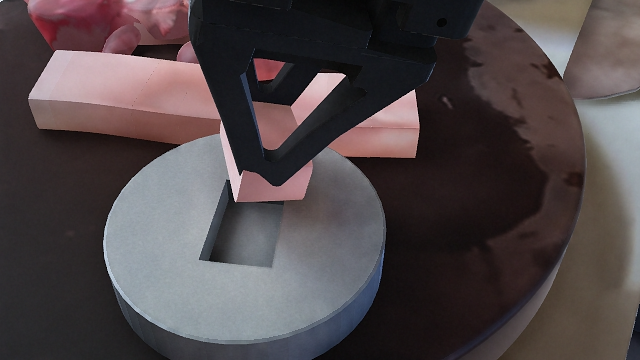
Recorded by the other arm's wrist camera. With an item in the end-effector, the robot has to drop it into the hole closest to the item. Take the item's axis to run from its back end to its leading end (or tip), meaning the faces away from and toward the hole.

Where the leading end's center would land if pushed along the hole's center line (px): (259, 180)
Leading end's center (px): (258, 166)

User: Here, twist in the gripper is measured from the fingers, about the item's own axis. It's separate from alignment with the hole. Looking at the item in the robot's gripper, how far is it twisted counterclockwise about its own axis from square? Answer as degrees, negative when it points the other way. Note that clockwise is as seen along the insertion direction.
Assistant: +9
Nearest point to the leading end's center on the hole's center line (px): (245, 206)
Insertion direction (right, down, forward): [-0.01, 0.71, 0.71]

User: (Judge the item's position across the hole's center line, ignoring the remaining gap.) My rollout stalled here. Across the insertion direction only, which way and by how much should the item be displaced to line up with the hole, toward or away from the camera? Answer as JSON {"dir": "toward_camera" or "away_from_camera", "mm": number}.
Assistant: {"dir": "toward_camera", "mm": 20.2}
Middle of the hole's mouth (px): (246, 221)
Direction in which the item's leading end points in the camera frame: [-0.24, 0.70, 0.68]

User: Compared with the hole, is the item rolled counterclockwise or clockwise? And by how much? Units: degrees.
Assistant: Counterclockwise, 23°

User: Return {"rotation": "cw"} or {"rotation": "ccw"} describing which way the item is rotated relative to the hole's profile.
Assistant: {"rotation": "ccw"}
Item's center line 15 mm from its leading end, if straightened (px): (256, 136)

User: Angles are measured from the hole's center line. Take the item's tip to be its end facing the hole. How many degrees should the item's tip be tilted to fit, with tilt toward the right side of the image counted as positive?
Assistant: 13°

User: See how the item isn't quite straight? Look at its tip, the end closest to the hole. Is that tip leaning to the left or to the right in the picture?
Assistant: Left
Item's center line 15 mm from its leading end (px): (265, 136)
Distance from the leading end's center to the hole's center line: 21.1 mm
